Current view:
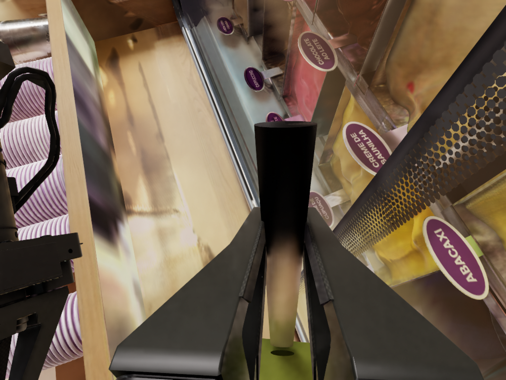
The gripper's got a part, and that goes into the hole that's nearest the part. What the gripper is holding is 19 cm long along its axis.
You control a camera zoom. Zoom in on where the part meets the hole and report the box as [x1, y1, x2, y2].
[230, 270, 330, 370]
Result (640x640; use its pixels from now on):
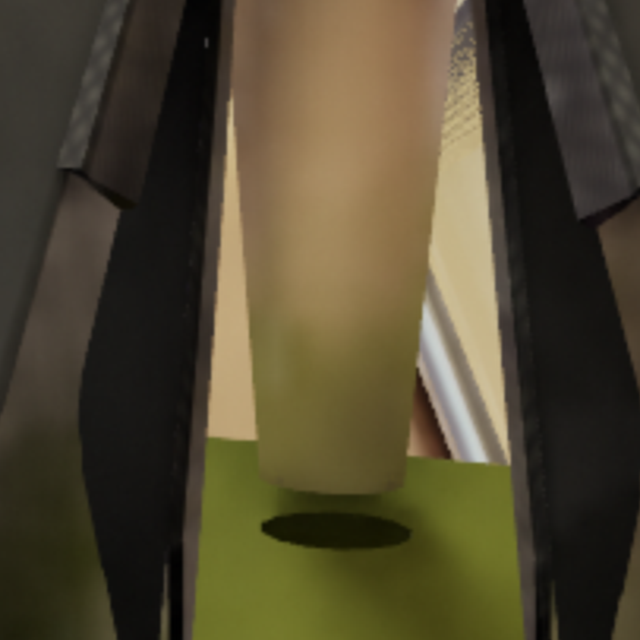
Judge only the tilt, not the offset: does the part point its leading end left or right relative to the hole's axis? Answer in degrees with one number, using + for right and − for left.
-0.7
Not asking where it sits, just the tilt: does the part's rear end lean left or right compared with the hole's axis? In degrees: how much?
right, 0.7°
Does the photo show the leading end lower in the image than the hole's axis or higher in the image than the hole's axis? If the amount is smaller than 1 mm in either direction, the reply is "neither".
higher
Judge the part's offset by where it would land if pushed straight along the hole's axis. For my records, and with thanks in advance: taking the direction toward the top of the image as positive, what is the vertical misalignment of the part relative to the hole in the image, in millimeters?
+5 mm
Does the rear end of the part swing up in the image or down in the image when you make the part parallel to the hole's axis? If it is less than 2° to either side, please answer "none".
down
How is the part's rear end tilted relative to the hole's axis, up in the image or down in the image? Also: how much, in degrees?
up, 6.0°
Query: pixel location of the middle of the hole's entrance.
(335, 530)
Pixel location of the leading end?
(331, 479)
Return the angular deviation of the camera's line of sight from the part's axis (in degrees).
15.6°
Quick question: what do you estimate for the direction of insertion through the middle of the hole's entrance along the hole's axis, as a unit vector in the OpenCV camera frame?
[0.08, 0.60, 0.80]
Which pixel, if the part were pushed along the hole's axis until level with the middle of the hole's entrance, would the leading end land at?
(331, 486)
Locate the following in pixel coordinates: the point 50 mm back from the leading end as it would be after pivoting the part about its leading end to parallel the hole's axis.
(331, 378)
